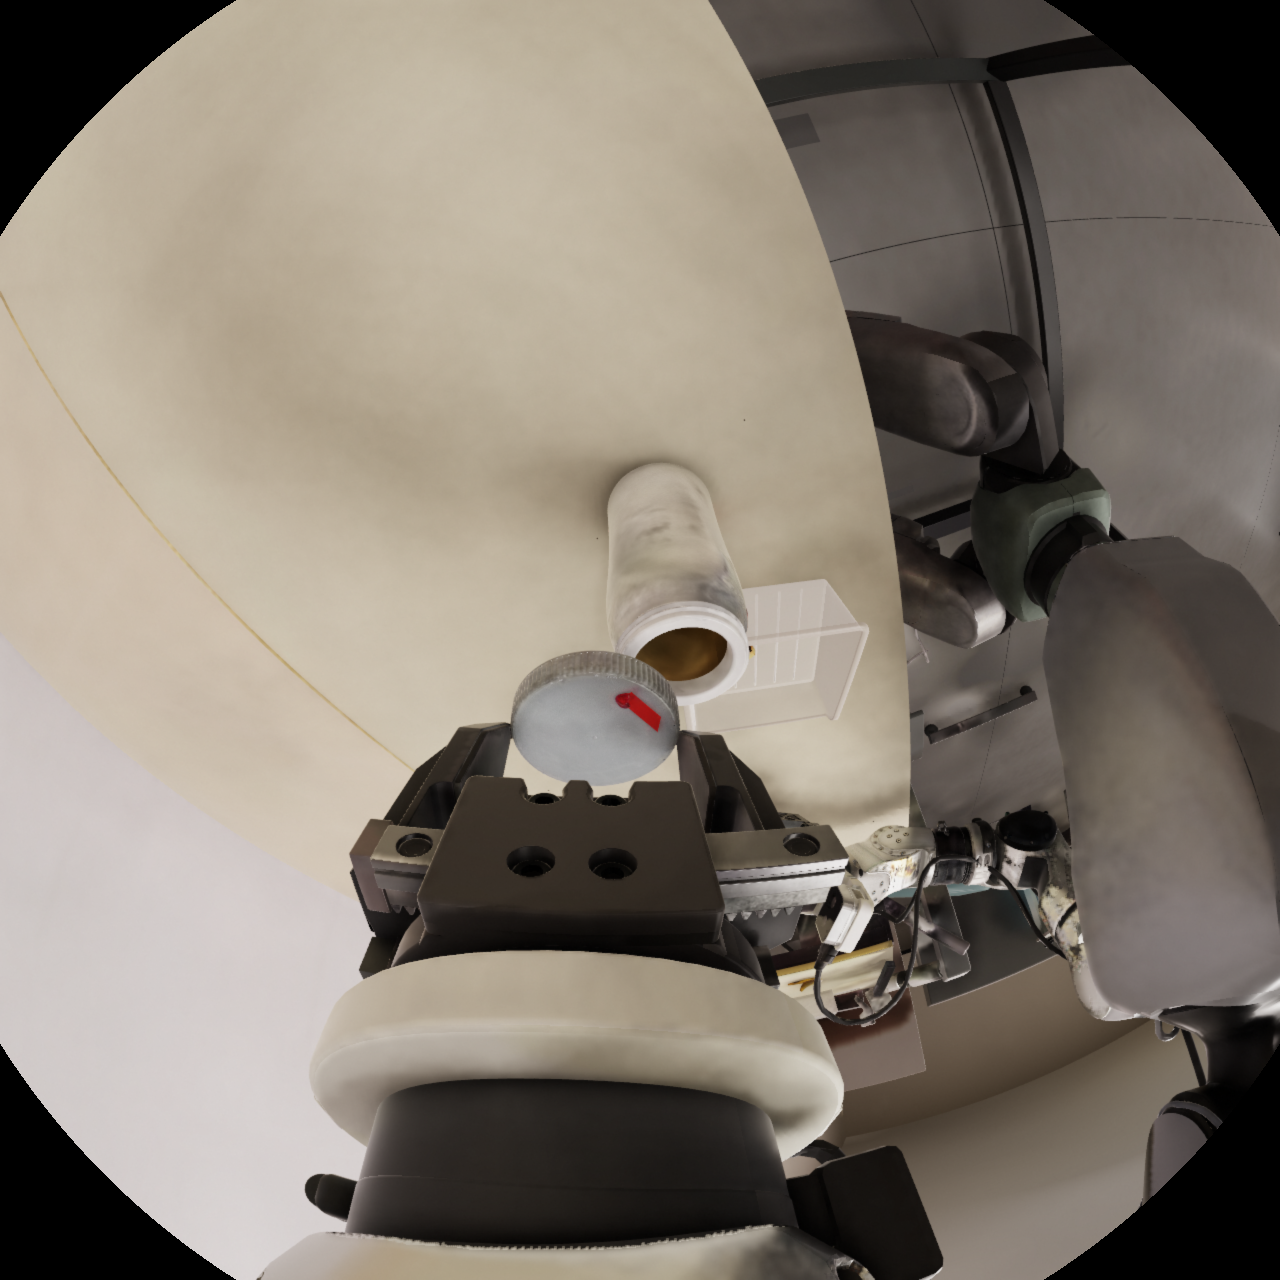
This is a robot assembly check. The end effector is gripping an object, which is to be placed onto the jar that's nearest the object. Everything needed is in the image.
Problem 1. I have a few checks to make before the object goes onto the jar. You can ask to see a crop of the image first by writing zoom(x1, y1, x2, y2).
zoom(400, 440, 930, 970)
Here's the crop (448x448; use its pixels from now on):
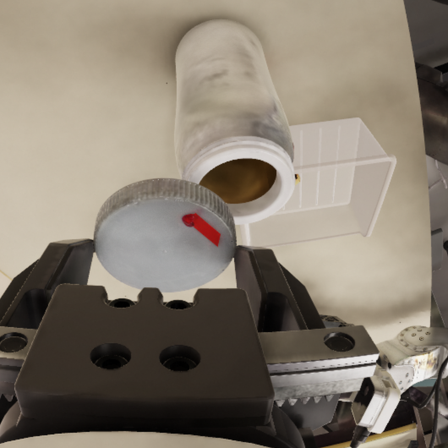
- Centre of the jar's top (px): (239, 190)
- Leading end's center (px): (165, 232)
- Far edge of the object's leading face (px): (172, 276)
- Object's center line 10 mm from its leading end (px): (164, 252)
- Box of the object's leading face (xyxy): [95, 177, 234, 276]
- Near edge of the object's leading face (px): (156, 177)
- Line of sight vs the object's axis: 45 degrees
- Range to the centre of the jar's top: 17.5 cm
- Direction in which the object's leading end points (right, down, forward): [-0.05, -0.60, 0.80]
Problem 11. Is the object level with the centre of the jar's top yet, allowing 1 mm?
No
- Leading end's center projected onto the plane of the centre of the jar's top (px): (165, 192)
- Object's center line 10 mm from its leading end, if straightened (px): (164, 254)
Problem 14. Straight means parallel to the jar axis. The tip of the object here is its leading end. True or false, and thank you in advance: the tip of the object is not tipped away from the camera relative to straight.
False
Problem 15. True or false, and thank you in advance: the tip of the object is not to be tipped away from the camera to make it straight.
True
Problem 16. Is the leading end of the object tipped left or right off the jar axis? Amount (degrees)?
Left, 1 degree
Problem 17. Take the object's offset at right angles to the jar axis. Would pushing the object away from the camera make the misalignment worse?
No
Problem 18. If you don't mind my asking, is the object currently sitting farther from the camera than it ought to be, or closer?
closer
